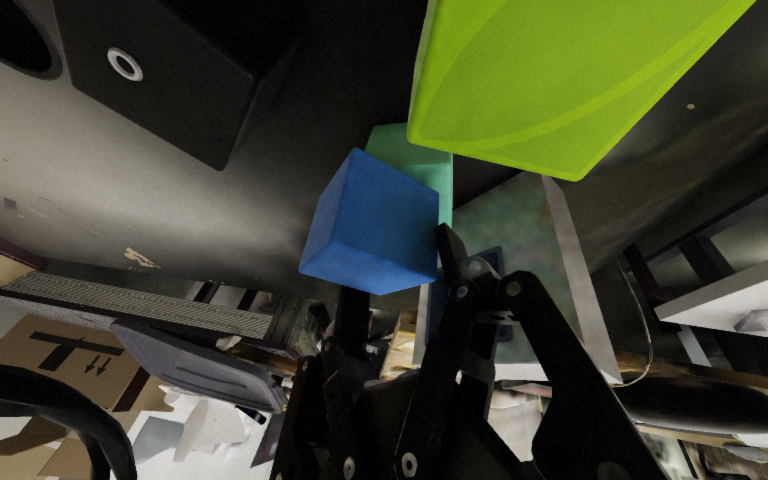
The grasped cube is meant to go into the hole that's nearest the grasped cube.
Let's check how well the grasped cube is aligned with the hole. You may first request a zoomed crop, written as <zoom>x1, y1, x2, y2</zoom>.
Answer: <zoom>250, 110, 610, 470</zoom>
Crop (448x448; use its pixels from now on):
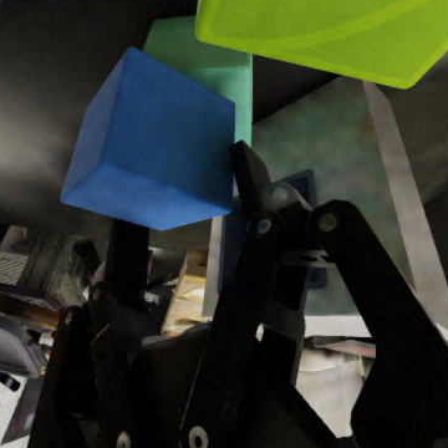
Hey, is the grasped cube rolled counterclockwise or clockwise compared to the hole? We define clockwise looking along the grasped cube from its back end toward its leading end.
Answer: Clockwise
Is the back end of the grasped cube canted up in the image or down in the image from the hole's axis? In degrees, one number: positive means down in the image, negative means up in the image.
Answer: 9
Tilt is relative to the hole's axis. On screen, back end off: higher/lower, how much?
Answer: Lower, 9°
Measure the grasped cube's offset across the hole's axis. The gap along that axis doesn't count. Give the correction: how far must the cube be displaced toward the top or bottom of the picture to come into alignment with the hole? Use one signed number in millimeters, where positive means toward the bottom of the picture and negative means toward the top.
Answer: +11 mm
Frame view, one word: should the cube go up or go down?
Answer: down
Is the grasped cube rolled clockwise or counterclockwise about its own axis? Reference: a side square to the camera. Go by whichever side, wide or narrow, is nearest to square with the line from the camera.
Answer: Counterclockwise
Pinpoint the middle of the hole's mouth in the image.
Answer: (263, 233)
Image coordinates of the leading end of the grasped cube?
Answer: (197, 171)
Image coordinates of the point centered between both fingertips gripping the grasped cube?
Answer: (182, 178)
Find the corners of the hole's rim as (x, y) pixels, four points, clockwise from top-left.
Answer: (227, 203), (309, 173), (319, 280), (219, 290)
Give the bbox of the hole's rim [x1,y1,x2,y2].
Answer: [219, 173, 319, 290]
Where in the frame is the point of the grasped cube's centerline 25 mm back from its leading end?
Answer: (155, 155)
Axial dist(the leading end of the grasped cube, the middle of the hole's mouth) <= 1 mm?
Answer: No
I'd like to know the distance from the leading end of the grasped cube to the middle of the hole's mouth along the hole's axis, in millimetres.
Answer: 60
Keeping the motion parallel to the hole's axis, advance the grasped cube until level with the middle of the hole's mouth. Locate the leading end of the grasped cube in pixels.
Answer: (272, 217)
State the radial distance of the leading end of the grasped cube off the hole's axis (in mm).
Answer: 11
